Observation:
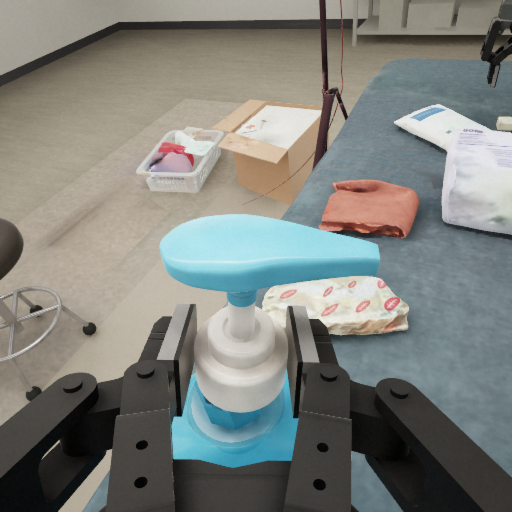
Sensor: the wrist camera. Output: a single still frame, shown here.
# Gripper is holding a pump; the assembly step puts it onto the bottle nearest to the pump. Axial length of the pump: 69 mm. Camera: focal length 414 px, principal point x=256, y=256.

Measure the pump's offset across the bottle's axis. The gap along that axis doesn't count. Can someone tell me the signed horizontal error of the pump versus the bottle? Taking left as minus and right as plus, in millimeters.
+5.9 mm
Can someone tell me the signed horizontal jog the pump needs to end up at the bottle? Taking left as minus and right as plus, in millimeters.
-5.9 mm
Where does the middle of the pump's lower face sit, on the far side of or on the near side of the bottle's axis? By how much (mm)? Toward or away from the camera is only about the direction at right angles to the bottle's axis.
near side, 6.5 mm
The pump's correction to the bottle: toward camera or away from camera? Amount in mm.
Away from camera, 6.5 mm.
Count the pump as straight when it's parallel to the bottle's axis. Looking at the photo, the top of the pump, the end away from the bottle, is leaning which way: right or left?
right
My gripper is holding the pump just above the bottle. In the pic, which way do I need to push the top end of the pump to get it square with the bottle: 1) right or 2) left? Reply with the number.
2
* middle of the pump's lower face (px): x=241, y=370
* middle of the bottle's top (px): x=228, y=379
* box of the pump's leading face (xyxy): [196, 334, 285, 412]
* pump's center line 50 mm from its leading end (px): x=241, y=281
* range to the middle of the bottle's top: 18.5 cm
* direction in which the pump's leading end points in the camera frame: [-0.03, 0.75, 0.66]
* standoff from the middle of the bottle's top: 13.1 mm
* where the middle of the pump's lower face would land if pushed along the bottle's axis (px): x=245, y=387
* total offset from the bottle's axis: 8.8 mm
